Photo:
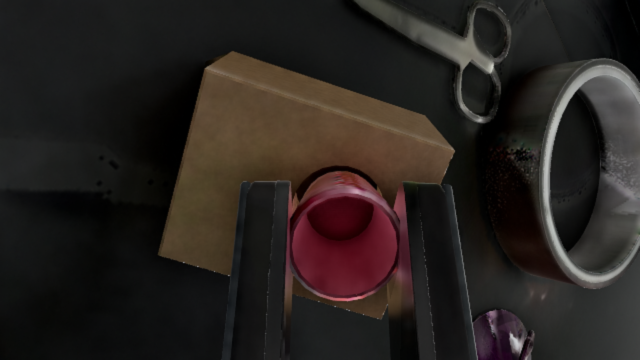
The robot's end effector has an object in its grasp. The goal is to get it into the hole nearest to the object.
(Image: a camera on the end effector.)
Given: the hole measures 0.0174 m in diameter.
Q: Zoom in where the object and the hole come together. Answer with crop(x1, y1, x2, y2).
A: crop(220, 90, 440, 310)
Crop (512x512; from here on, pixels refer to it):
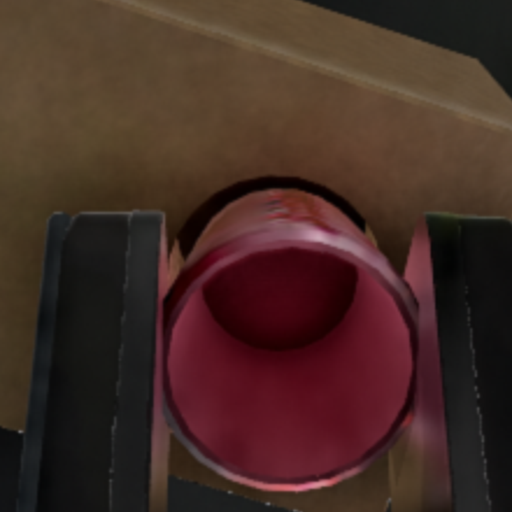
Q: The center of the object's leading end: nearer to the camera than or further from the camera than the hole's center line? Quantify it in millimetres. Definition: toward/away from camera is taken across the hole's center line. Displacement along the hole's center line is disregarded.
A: 2.8 mm nearer
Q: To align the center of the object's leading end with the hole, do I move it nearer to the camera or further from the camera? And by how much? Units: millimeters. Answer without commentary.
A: 2.8 mm further
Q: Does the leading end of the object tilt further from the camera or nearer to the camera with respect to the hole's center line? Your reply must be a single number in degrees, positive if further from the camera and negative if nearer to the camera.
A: 6
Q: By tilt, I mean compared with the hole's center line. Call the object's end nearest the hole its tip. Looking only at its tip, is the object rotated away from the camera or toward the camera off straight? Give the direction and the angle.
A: Away from the camera, 6°
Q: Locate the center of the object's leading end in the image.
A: (278, 269)
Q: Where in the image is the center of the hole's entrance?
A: (274, 277)
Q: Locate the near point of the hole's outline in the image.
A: (266, 175)
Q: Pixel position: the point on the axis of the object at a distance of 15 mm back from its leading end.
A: (287, 336)
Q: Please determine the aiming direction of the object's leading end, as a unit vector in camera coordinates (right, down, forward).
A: [0.00, -0.24, 0.97]
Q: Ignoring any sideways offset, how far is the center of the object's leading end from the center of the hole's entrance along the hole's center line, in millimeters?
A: 5.3 mm
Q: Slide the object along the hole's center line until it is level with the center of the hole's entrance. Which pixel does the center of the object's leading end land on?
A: (276, 244)
